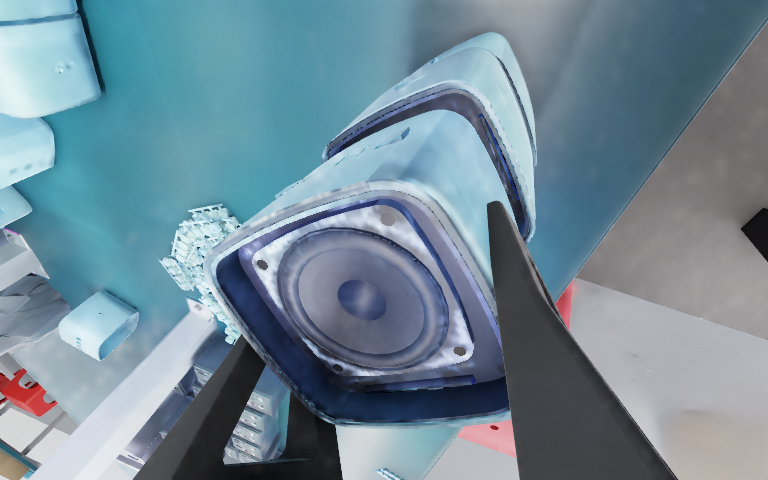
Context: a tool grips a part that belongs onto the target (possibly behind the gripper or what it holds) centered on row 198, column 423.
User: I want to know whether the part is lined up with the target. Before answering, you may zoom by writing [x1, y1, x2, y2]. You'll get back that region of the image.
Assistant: [240, 0, 700, 460]
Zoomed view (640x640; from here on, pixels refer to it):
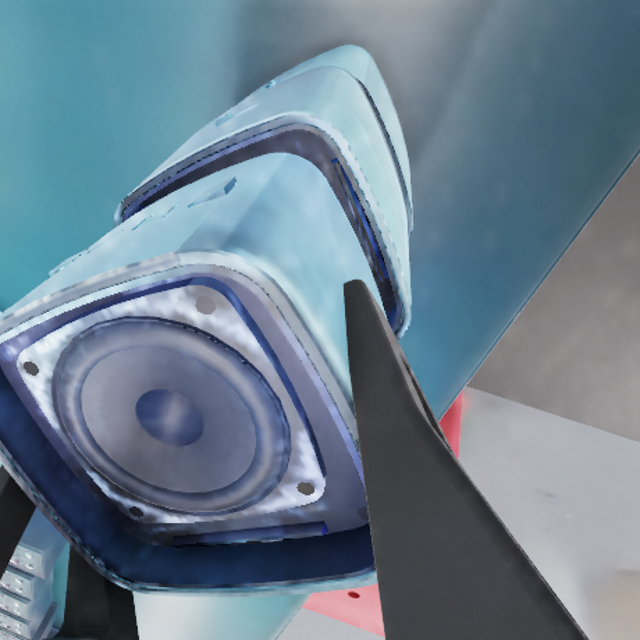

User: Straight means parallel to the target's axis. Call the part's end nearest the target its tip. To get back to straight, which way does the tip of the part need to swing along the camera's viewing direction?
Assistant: Toward the camera

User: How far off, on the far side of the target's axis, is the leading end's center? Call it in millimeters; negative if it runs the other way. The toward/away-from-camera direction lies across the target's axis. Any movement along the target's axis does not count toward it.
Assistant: 8.2

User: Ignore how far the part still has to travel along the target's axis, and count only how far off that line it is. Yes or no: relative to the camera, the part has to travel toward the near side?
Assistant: Yes

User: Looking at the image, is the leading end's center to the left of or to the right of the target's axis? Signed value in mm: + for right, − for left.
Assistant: -0.6
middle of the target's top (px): (255, 275)
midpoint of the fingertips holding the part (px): (198, 346)
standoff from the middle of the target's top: 5.6 mm
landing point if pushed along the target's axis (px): (244, 296)
